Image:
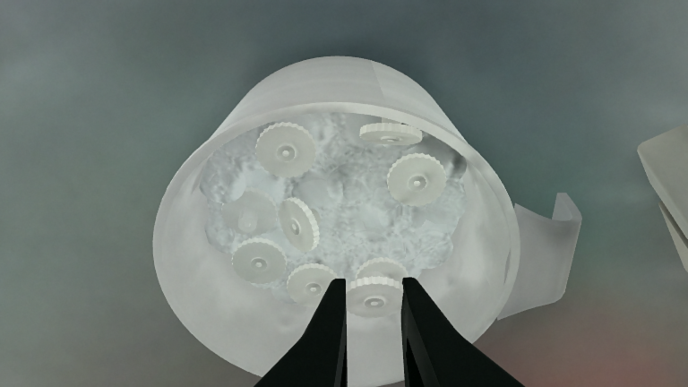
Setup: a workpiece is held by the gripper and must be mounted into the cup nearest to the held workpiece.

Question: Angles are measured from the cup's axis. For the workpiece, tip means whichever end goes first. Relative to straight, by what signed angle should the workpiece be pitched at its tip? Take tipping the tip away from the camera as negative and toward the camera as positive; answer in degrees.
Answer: -16°
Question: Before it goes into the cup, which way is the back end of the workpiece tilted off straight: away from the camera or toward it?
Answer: The back end is tilted 16° away from the camera.
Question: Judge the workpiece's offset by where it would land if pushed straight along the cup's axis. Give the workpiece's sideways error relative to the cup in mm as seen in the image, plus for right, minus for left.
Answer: +9.2 mm
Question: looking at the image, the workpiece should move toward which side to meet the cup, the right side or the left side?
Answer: the left side
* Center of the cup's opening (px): (336, 267)
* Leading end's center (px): (373, 276)
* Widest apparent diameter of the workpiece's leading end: 21 px
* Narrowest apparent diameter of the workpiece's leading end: 11 px
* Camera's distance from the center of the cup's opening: 18.2 cm
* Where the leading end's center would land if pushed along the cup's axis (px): (372, 263)
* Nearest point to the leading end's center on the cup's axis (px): (336, 281)
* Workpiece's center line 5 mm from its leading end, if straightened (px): (373, 290)
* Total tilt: 16 deg
